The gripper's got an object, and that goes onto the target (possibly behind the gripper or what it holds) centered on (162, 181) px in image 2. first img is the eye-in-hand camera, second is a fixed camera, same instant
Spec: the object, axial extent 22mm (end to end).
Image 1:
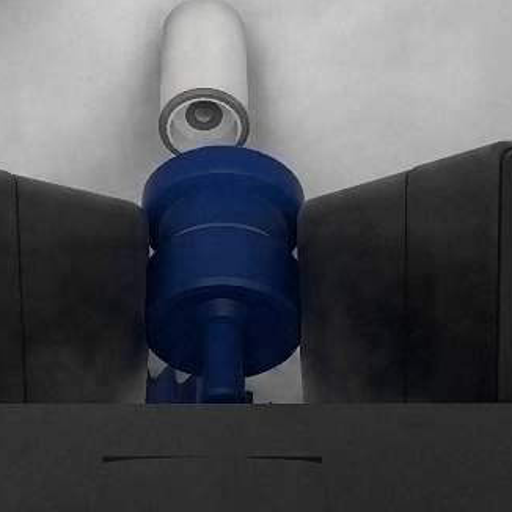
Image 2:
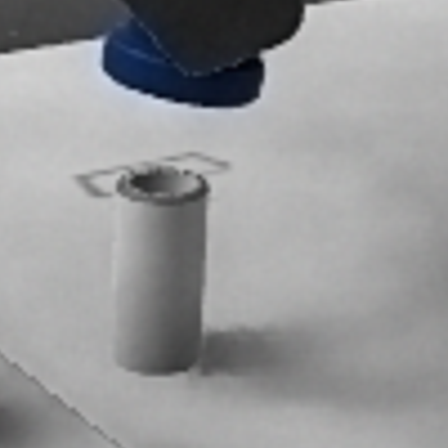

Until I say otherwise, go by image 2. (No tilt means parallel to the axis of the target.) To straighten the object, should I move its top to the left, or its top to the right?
Top to the left
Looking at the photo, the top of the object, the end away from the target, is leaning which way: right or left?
right
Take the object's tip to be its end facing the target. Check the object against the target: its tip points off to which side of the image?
Left
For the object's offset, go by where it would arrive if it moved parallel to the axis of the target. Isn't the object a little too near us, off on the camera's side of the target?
No
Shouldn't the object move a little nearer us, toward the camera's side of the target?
Yes
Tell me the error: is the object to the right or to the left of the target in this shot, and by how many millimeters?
To the right, 1.3 millimeters
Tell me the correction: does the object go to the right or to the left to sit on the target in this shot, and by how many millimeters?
To the left, 1.3 millimeters
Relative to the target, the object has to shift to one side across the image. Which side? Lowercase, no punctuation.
left
